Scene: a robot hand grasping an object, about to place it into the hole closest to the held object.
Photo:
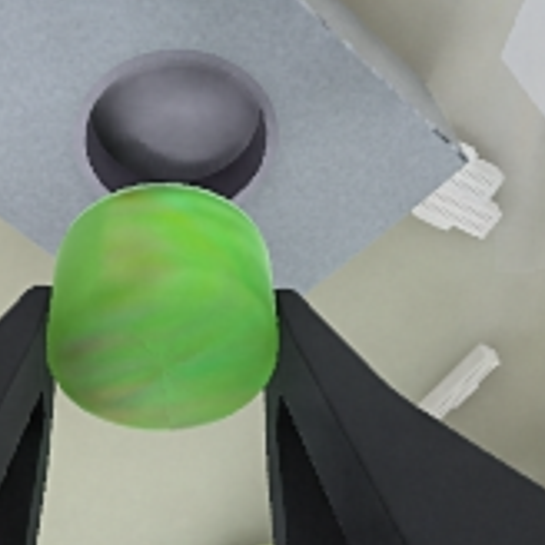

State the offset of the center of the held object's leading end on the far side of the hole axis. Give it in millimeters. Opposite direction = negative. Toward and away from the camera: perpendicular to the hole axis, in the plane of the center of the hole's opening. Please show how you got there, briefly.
Leading end at x=162, y=267, hole at x=176, y=142
Gap along the axis ≈ 31.5 mm
Pushed straight in, it lands at x=163, y=152
Its miss has a component of 9.6 px away from the camera
Scale that way ≈ 4.93 px/mm
Offset = 9.6 / 4.93 = 1.9 mm
So: +1.9
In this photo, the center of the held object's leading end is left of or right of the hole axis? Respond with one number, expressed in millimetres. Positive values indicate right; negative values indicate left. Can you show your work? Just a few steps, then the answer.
Leading end at x=162, y=267, hole at x=176, y=142
Gap along the axis ≈ 31.5 mm
Pushed straight in, it lands at x=163, y=152
Its miss has a component of 13.1 px left
Scale that way ≈ 5.81 px/mm
Offset = 13.1 / 5.81 = 2.3 mm
So: -2.3
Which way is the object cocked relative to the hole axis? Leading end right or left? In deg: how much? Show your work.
Leading end at x=162, y=267
10 mm back along its center line: x=162, y=315
If it were straight, that would be at x=162, y=313
The difference has a component of 0.1 px right
At about 7.58 px/mm, that's 0.1 / 7.58 = 0.0 mm
Its rear end leans asin(0.0 / 10) = 0° that way
So: 0°
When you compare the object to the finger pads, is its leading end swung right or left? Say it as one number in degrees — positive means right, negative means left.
0
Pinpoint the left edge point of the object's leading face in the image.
x=56, y=266
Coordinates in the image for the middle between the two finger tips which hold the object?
x=161, y=322
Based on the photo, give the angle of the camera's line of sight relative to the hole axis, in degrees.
31°
